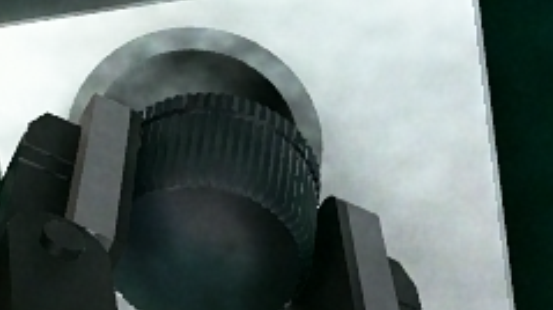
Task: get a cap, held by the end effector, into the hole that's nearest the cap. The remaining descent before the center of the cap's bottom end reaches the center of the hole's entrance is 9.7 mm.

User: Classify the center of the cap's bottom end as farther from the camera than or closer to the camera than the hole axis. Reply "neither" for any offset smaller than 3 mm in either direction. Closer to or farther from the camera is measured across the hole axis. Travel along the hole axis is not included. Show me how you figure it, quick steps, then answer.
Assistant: Leading end at (213, 176), hole at (193, 148)
Gap along the axis ≈ 9.7 mm
Pushed straight in, it lands at (216, 149)
Its miss has a component of 2.2 px closer to the camera
Scale that way ≈ 6.28 px/mm
Offset = 2.2 / 6.28 = 0.4 mm
Answer: neither
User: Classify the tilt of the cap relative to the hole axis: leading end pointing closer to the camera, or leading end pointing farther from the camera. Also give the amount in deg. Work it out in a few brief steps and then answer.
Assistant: If it were straight, the cap would be seen about 25° from end-on
It's seen about 41° from end-on
Its back end leans 41 - 25 = 16° farther from the camera, so its leading end points closer to the camera
Answer: Closer, 16°
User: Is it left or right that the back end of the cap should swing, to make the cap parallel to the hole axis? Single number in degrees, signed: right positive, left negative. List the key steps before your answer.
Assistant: Leading end at (213, 176)
10 mm back along its center line: (206, 225)
If it were straight, that would be at (210, 208)
The difference has a component of 2.0 px left
At about 7.45 px/mm, that's 2.0 / 7.45 = 0.3 mm
Its back end leans asin(0.3 / 10) = 2° that way, so its leading end points right
Answer: 2
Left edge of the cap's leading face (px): (107, 162)
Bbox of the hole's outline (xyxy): [88, 49, 298, 242]
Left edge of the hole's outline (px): (88, 135)
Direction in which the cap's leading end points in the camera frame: [0.13, -0.60, 0.79]
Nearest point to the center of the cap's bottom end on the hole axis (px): (189, 176)
